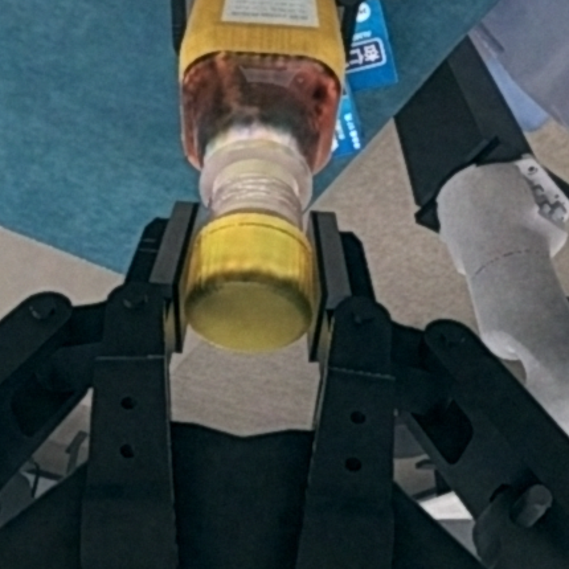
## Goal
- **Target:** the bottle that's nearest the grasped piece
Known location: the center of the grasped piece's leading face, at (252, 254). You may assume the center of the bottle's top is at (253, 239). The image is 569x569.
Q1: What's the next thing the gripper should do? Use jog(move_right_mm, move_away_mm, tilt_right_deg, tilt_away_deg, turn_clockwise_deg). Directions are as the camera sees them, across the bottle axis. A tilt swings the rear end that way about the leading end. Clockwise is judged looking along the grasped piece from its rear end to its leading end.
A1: jog(0.2, 2.0, 1, 2, 0)
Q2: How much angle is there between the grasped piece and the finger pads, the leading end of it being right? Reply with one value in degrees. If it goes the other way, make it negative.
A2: 0.0
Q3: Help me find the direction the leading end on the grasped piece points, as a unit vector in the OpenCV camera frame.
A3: [0.01, -0.67, 0.74]
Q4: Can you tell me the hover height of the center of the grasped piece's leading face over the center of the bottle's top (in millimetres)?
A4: 7 mm
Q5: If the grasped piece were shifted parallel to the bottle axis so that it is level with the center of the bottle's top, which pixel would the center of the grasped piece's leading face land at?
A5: (253, 234)
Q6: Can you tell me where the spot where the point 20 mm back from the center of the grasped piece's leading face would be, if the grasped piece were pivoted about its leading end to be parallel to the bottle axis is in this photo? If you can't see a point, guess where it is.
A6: (249, 319)
